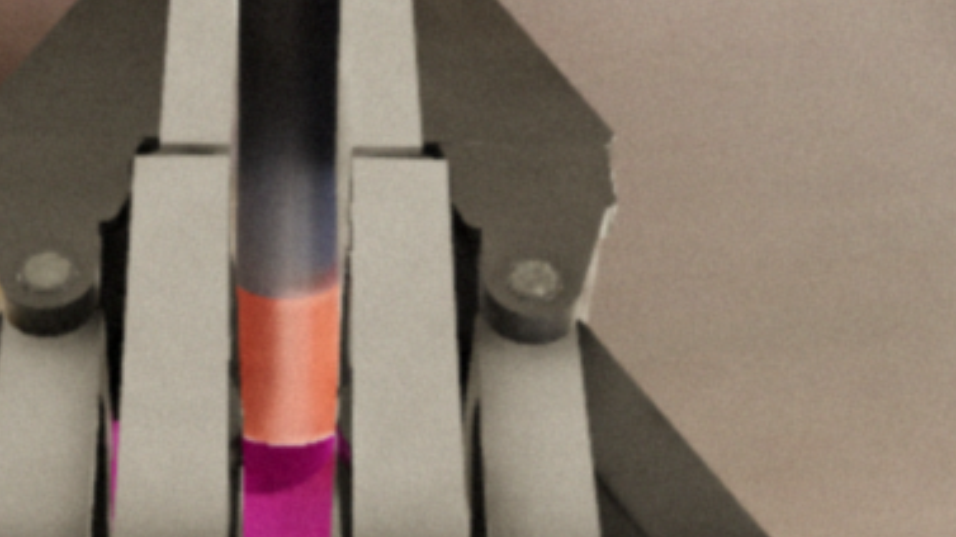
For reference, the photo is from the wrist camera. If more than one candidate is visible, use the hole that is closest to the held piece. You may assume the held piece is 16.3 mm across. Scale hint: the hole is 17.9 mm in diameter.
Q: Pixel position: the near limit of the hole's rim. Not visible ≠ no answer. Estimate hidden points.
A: (253, 494)
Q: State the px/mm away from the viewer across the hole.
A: 6.4
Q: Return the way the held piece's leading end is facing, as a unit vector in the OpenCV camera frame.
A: [-0.01, 0.90, 0.43]
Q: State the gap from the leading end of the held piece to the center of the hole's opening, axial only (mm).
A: 3.9
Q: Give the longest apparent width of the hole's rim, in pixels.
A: 159
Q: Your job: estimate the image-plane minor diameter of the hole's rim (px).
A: 115
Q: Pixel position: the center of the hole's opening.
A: (255, 434)
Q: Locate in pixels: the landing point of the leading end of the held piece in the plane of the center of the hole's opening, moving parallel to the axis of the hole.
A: (284, 432)
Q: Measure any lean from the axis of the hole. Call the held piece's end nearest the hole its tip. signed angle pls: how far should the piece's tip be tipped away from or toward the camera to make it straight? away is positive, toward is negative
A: +13°
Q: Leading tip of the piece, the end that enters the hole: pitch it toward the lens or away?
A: Away
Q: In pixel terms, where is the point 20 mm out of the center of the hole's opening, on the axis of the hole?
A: (256, 305)
